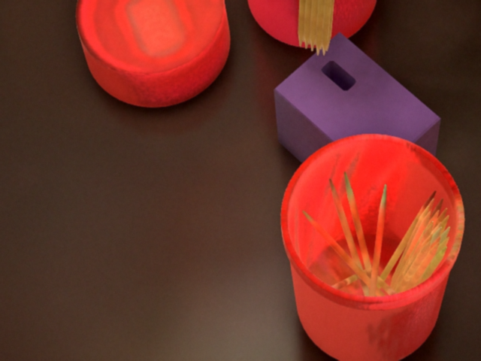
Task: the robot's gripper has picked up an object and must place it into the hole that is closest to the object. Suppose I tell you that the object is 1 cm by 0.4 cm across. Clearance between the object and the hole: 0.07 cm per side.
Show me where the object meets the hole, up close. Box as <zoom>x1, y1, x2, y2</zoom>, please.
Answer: <zoom>250, 0, 380, 130</zoom>
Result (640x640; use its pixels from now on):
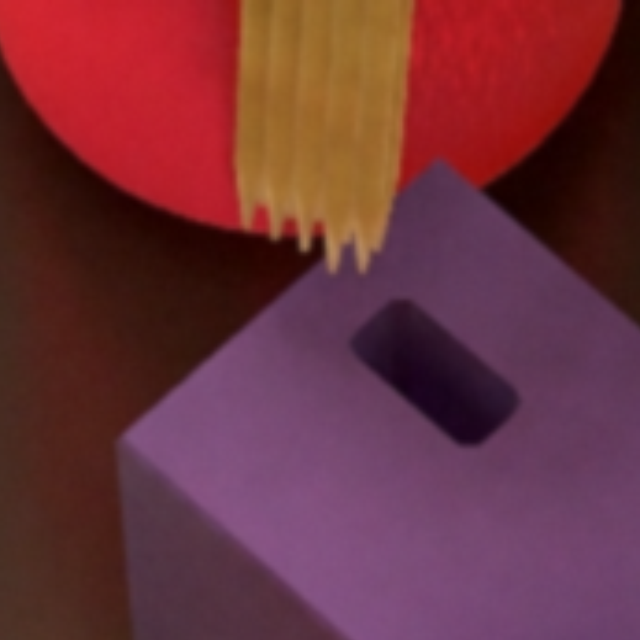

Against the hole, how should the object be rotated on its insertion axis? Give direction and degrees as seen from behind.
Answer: Clockwise 17°

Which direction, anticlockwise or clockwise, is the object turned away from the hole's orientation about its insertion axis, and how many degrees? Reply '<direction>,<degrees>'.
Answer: anticlockwise,17

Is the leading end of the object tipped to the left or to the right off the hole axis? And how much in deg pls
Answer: Left, 3°

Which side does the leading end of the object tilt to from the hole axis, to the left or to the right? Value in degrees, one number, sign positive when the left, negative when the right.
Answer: 3

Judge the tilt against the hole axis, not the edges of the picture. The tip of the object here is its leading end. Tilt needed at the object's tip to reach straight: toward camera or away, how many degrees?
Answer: Away, 3°

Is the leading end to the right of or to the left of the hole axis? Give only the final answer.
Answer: Left

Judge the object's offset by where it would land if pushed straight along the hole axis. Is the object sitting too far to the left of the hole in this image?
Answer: Yes

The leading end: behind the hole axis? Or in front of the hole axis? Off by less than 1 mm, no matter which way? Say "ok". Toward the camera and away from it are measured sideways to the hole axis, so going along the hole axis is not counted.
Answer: Behind

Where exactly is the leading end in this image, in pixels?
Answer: x=311, y=244

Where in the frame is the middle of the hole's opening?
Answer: x=435, y=372

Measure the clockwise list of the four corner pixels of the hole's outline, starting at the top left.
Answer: x=341, y=343, x=401, y=290, x=529, y=401, x=468, y=455

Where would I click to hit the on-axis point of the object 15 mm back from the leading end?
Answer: x=319, y=111

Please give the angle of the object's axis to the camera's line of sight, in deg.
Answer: 32°

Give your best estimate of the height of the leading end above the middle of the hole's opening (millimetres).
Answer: 9.7 mm

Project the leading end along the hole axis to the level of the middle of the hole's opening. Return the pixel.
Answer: x=313, y=319
